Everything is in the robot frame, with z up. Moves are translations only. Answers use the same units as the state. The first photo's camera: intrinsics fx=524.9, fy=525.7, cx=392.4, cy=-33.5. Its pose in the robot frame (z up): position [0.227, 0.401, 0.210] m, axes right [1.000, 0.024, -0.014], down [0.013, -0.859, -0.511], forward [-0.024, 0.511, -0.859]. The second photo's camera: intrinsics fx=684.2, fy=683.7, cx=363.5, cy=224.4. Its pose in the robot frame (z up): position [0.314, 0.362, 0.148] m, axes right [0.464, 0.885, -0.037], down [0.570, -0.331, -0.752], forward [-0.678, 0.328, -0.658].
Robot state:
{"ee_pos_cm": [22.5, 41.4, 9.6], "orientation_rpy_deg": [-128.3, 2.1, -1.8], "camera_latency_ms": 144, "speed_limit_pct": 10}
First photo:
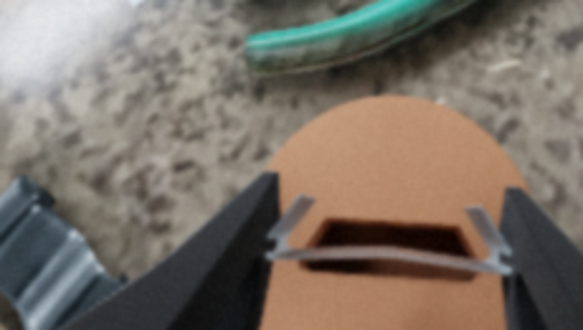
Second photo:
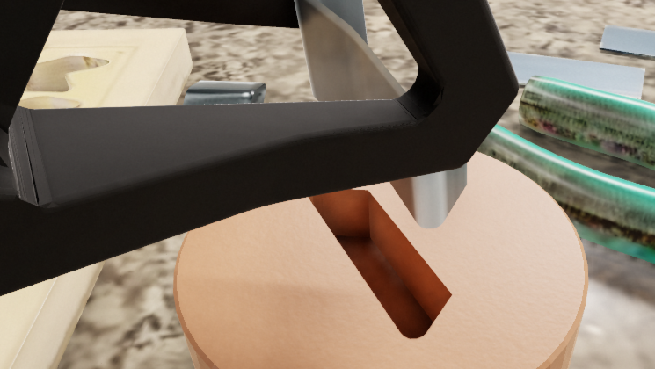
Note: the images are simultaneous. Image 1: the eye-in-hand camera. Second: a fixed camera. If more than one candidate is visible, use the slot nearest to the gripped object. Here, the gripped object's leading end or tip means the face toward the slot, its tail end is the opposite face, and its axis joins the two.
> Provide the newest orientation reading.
[-128.3, 2.1, -1.8]

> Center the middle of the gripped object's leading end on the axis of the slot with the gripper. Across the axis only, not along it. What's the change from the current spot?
[0.0, -0.3, 0.0]
